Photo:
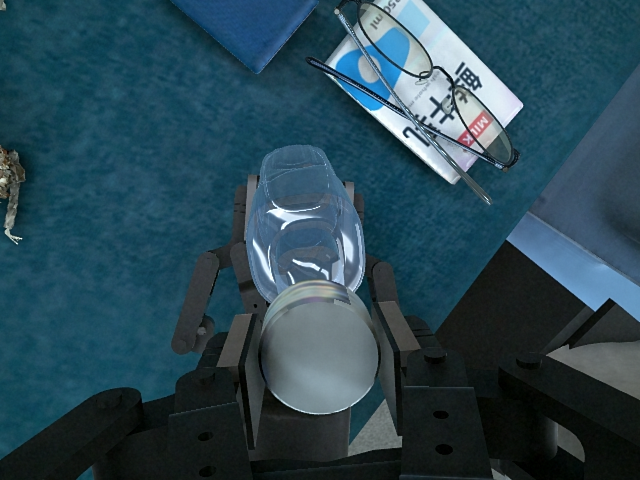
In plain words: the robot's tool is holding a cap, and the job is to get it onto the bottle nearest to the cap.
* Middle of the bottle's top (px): (310, 279)
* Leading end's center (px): (317, 333)
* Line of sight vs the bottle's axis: 24°
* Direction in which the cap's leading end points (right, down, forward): [-0.04, -0.22, 0.97]
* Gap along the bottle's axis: 37 mm
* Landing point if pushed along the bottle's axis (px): (311, 284)

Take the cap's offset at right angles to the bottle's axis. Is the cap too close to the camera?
No.

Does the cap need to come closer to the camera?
Yes.

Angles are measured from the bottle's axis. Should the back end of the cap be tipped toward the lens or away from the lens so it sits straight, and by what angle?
Away from the lens, 7°

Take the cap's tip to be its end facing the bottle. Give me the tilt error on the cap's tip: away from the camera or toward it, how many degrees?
Away from the camera, 7°
